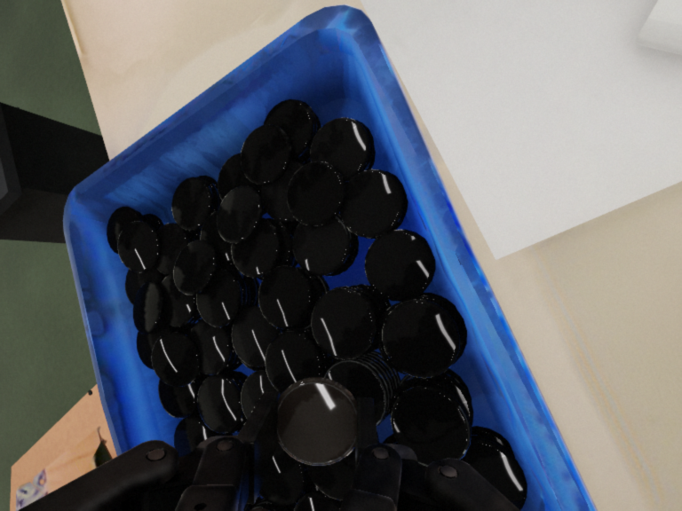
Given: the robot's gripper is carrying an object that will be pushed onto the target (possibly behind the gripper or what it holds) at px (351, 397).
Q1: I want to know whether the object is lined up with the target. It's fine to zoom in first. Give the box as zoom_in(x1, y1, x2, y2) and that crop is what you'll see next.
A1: zoom_in(230, 311, 430, 511)
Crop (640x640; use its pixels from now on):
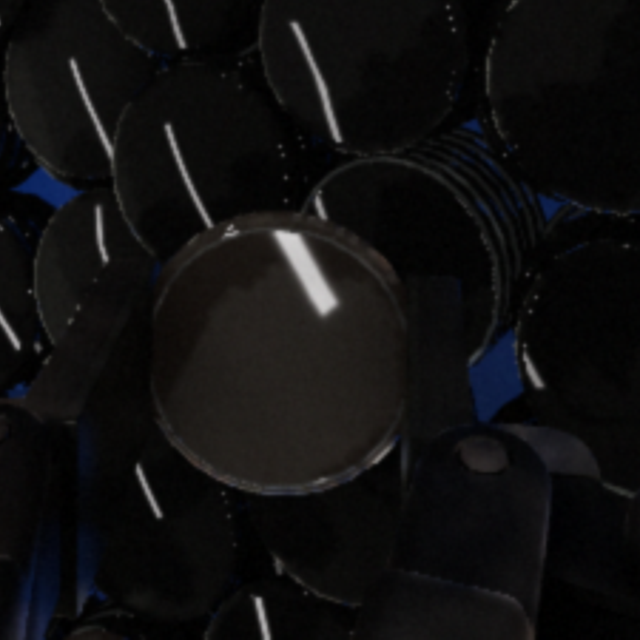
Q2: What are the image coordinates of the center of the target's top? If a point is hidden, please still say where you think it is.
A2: (388, 275)
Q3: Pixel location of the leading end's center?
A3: (281, 346)
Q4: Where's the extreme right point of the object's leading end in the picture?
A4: (422, 344)
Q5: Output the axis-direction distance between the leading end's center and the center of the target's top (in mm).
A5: 35.2 mm
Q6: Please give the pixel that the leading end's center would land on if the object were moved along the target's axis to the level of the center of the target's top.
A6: (388, 264)
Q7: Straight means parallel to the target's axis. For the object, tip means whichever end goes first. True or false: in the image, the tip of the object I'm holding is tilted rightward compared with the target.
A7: False
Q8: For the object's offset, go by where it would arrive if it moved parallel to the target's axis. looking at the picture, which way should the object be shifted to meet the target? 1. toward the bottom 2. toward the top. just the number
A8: 1
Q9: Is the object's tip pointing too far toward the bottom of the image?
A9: No
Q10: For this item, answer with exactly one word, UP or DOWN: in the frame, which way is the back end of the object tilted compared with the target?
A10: DOWN
